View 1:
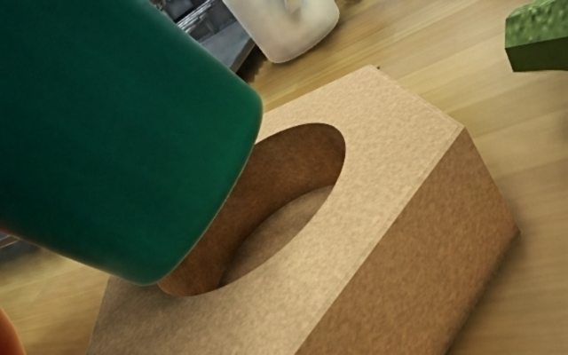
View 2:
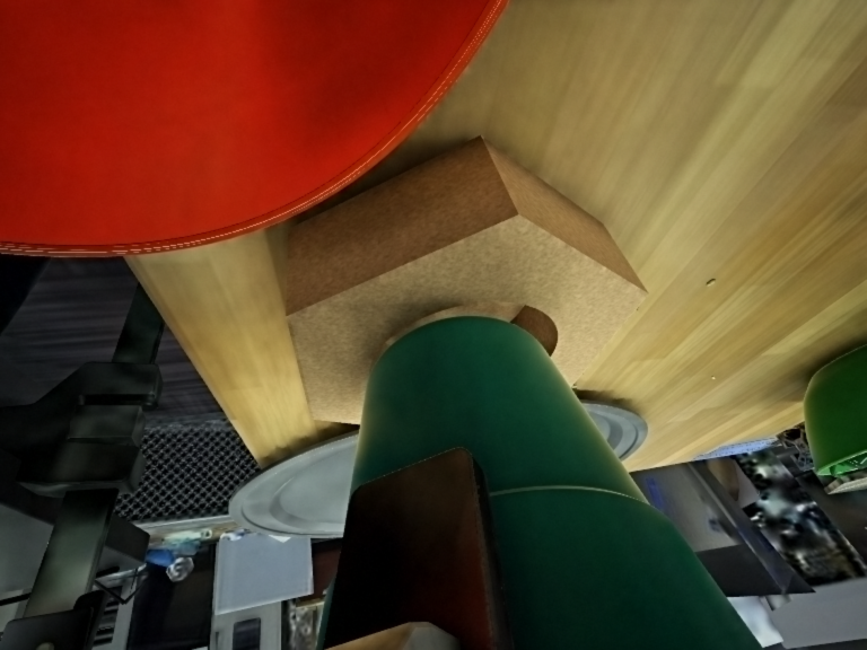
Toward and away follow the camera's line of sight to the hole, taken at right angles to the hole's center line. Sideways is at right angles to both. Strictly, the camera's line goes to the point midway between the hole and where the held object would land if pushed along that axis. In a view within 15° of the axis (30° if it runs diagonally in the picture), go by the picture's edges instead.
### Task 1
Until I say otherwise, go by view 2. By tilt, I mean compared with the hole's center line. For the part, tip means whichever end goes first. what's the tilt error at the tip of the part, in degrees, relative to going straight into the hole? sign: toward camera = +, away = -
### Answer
-19°

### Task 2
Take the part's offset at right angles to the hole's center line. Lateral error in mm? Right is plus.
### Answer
-4.0 mm

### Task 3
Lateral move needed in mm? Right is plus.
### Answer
4.0 mm

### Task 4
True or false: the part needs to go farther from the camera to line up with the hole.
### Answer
True

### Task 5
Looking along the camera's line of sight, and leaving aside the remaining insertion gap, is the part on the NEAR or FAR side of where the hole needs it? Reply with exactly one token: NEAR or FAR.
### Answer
NEAR

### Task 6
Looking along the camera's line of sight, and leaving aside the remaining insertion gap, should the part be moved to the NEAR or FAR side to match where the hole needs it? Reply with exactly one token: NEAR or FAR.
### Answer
FAR
